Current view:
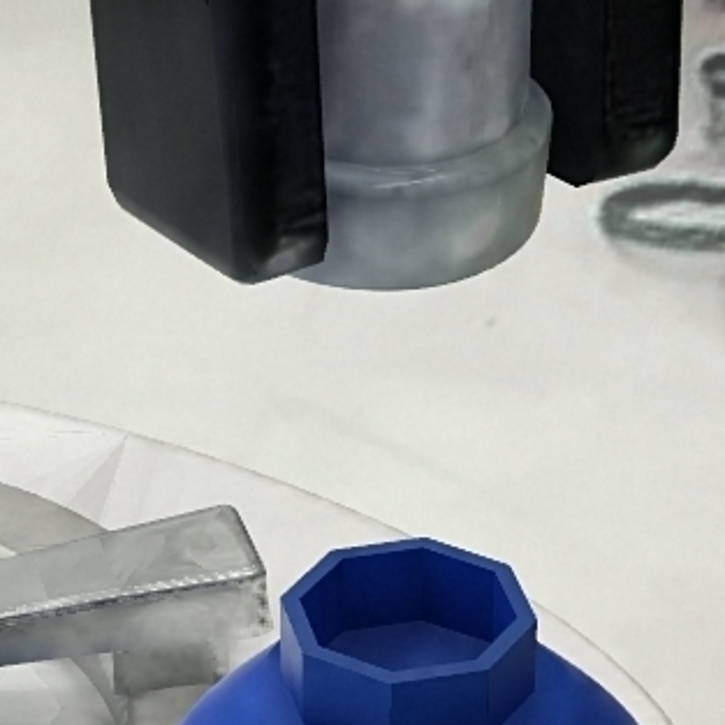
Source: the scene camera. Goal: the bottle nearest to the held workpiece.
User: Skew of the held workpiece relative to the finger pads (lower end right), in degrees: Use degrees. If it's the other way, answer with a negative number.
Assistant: 1

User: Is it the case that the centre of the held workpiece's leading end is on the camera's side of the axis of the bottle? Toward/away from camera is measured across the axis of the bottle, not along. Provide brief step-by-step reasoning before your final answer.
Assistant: Lower end at x=369, y=200, bottle at x=407, y=606
Gap along the axis ≈ 32.1 mm
Pushed straight on, it lands at x=369, y=570
Its miss has a component of 35.7 px away from the camera
Scale that way ≈ 7.27 px/mm
Offset = 35.7 / 7.27 = 4.9 mm
Answer: no

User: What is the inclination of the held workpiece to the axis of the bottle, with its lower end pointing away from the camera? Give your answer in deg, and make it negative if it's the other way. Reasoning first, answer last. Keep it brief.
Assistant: If it were straight, the held workpiece would be seen about 62° from end-on
It's seen about 57° from end-on
Its back end leans 62 - 57 = 5° towards the camera, so its lower end points away from the camera
Answer: 5

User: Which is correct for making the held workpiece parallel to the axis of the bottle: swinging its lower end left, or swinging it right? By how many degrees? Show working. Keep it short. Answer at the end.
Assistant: Lower end at x=369, y=200
10 mm back along its center line: x=379, y=80
If it were straight, that would be at x=369, y=74
The difference has a component of 10.9 px right
At about 14.24 px/mm, that's 10.9 / 14.24 = 0.8 mm
Its back end leans asin(0.8 / 10) = 5° that way, so its lower end points left
Answer: 5° right

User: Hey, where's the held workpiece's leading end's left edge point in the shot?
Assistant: x=197, y=191

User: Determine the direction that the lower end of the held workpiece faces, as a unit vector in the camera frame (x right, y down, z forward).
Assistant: [-0.02, 0.76, 0.65]
